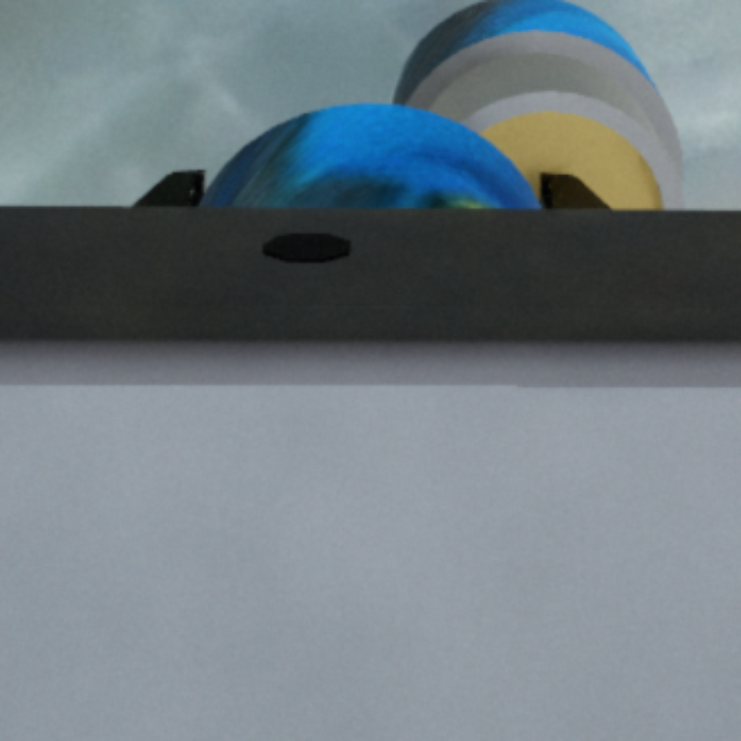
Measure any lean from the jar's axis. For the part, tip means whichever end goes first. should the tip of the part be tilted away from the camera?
yes
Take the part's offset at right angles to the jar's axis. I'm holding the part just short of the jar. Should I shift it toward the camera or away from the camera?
I should shift it away from the camera.
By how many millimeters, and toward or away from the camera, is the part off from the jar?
2.0 mm toward the camera.
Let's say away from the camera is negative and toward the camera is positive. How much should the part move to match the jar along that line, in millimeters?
-2.0 mm
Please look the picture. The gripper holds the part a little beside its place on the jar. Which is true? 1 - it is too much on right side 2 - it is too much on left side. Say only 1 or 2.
2
